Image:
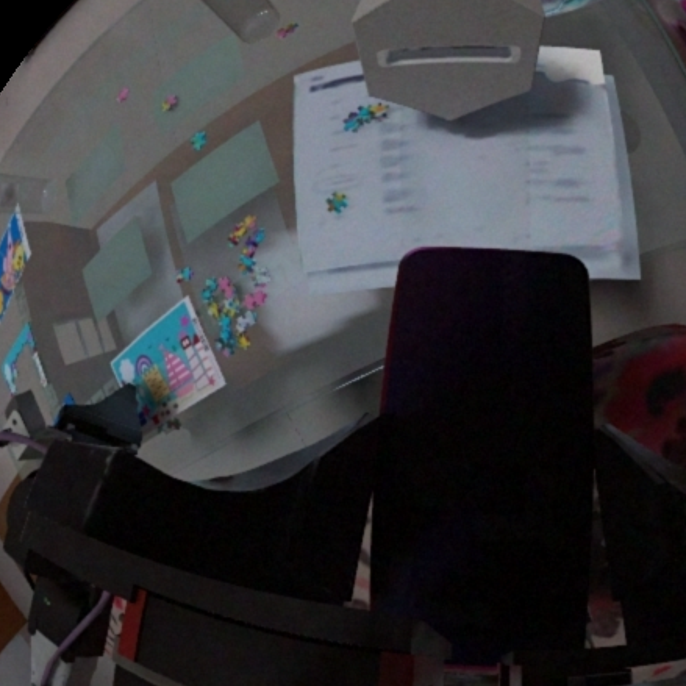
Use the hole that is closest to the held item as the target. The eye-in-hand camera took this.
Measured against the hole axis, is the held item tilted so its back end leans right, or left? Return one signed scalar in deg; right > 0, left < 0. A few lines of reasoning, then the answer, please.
Leading end at [495, 251]
50 mm back along its center line: [489, 358]
If it were straight, that would be at [500, 361]
The difference has a component of 11.4 px left
At about 2.52 px/mm, that's 11.4 / 2.52 = 4.5 mm
Its back end leans asin(4.5 / 50) = 5° that way, so its leading end points right
Answer: -5
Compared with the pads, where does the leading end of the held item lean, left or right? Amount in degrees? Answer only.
Right, 1°
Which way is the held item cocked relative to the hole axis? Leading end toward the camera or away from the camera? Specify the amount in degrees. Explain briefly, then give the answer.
If it were straight, the held item would be seen about 61° from end-on
It's seen about 56° from end-on
Its back end leans 61 - 56 = 5° toward the camera, so its leading end points away from the camera
Answer: Away, 5°
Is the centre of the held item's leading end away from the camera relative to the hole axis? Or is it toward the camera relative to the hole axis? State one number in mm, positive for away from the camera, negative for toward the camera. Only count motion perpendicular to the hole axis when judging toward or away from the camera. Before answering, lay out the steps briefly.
Leading end at [495, 251], hole at [448, 54]
Gap along the axis ≈ 171.7 mm
Pushed straight in, it lands at [484, 42]
Its miss has a component of 11.2 px toward the camera
Scale that way ≈ 1.12 px/mm
Offset = 11.2 / 1.12 = 10.0 mm
Answer: -10.0
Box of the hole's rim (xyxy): [383, 46, 513, 65]
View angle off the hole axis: 33°
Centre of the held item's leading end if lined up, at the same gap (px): [442, 263]
